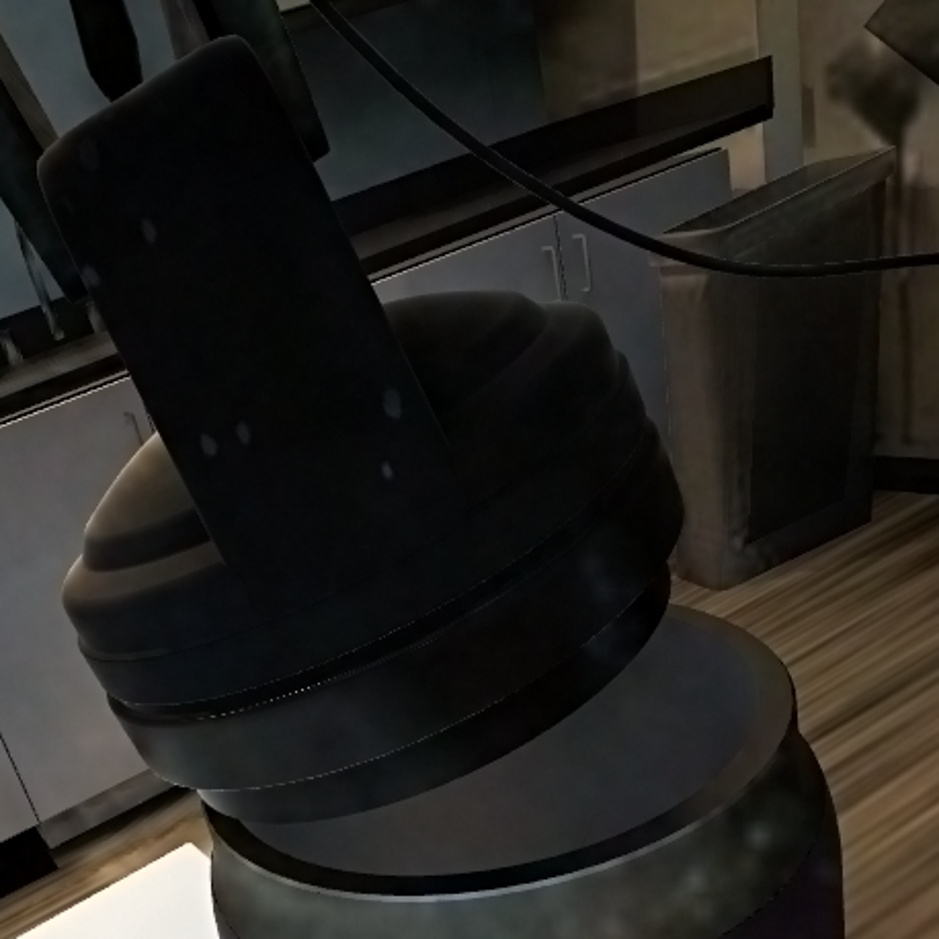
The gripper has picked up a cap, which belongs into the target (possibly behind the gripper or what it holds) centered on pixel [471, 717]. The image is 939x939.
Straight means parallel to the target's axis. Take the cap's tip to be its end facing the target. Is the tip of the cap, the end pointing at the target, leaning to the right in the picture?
Yes
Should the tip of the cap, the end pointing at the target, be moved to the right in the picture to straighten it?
No
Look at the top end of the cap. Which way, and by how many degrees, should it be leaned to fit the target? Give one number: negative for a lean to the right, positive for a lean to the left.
-12°
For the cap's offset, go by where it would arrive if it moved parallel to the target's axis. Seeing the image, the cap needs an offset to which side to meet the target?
The right
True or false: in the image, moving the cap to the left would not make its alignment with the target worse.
False
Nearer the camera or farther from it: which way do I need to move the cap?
Nearer the camera.
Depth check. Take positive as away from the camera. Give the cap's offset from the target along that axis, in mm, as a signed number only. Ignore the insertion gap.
+5.4
